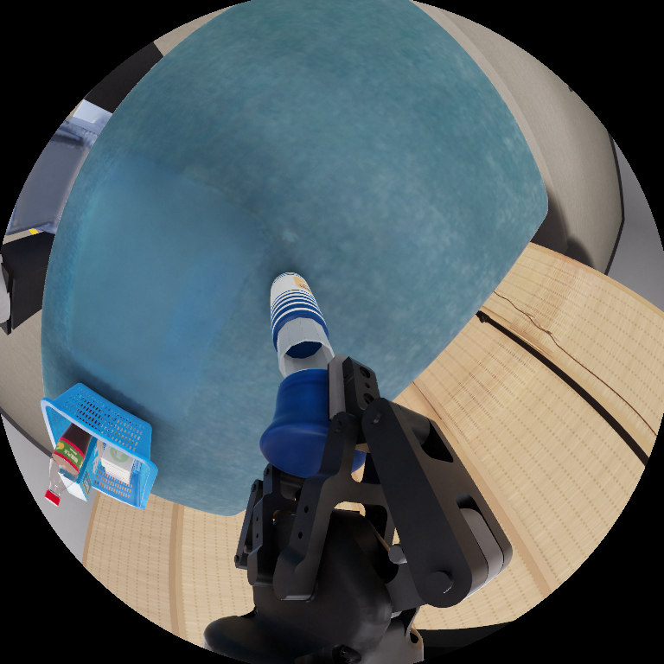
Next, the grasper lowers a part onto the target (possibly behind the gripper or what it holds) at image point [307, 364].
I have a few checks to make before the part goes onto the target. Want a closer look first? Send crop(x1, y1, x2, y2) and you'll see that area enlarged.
crop(210, 240, 440, 470)
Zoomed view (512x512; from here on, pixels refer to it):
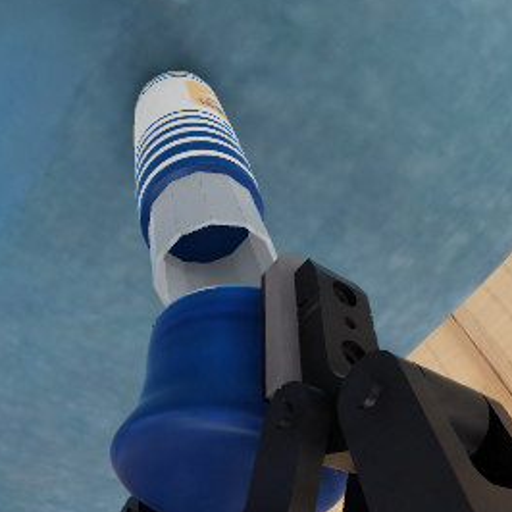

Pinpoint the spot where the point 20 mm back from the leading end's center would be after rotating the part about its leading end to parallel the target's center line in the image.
(260, 416)

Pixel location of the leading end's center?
(242, 355)

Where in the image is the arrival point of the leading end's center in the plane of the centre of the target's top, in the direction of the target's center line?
(217, 265)

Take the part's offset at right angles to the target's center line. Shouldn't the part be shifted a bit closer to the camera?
No

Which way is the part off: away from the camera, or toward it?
toward

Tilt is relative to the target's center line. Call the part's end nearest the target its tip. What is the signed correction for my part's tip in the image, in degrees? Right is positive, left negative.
-16.4°

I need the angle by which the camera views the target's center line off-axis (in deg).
36.6

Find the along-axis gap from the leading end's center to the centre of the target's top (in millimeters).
40.6

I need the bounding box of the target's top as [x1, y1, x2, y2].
[154, 221, 279, 323]

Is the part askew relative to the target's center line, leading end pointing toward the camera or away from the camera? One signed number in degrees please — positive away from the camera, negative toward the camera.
-0.1

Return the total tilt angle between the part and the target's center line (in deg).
16.4
